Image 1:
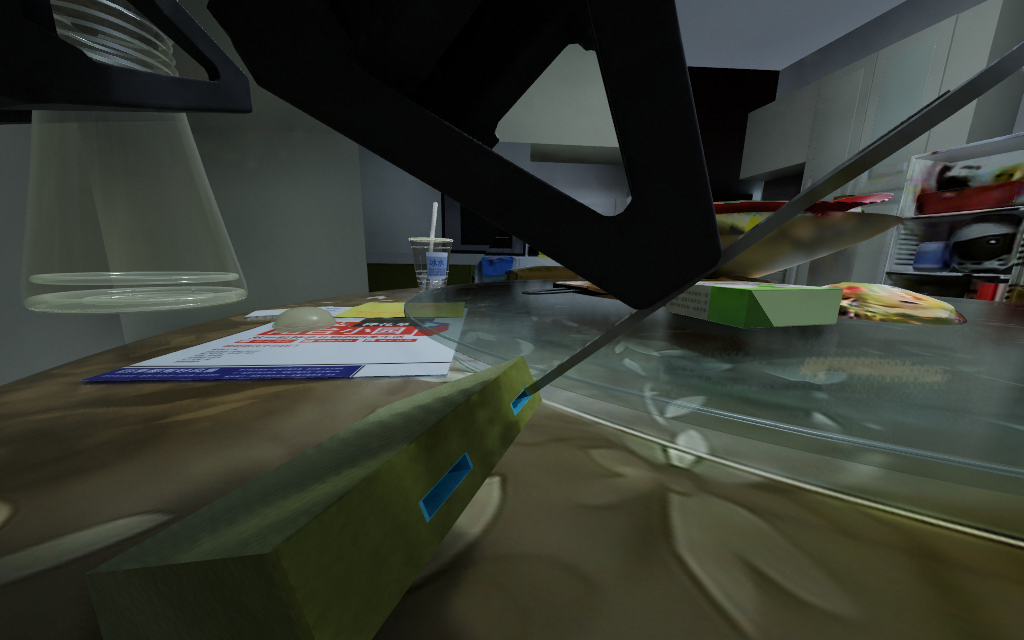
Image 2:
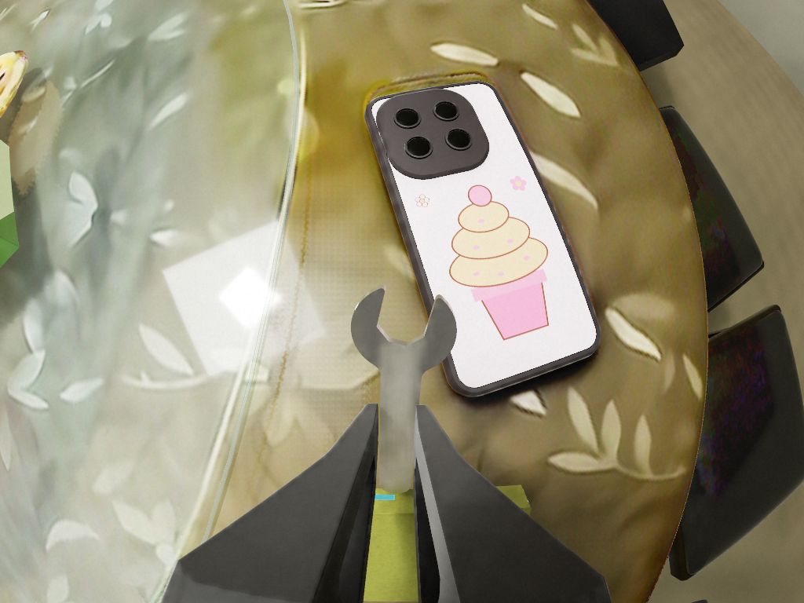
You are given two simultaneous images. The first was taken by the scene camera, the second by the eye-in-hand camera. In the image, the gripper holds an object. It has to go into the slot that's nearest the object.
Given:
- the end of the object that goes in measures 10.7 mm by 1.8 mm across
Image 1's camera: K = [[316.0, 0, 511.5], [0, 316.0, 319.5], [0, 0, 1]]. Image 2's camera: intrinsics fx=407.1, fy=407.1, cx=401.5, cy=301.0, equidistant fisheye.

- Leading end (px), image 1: (528, 390)
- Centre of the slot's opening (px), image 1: (522, 399)
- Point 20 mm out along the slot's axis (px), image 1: (598, 375)
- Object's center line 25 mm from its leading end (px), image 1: (622, 325)
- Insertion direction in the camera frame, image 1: [-0.84, 0.36, 0.40]
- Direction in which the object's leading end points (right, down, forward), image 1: [-0.70, 0.59, 0.40]
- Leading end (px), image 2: (394, 491)
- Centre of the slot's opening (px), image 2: (377, 497)
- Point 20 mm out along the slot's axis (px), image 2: (376, 453)
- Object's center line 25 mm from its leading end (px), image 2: (396, 445)
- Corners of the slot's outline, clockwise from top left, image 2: (361, 494), (393, 495), (393, 499), (360, 498)
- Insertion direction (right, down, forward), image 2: [-0.03, 0.97, 0.23]
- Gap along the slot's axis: 6 mm
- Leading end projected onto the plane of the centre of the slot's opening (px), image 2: (394, 502)
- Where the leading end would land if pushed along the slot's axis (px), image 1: (507, 397)
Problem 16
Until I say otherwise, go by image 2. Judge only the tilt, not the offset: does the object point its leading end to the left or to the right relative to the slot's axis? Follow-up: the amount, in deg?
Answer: 0°
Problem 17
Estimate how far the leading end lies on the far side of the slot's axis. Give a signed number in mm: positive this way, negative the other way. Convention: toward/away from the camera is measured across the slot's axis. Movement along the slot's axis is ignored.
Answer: -3
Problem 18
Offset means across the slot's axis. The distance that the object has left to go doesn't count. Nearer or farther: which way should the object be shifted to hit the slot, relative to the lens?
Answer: Farther
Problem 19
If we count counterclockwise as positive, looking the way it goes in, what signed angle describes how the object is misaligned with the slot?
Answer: -4°
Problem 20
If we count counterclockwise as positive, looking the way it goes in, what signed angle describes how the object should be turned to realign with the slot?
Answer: 4°
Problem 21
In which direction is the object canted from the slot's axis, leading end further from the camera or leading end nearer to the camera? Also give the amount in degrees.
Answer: Further, 16°
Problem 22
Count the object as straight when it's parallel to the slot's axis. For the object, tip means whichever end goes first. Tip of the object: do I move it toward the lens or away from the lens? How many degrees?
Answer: Toward the lens, 16°
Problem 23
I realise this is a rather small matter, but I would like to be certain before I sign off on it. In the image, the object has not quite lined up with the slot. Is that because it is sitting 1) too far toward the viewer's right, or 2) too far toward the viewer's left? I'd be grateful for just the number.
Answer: 1
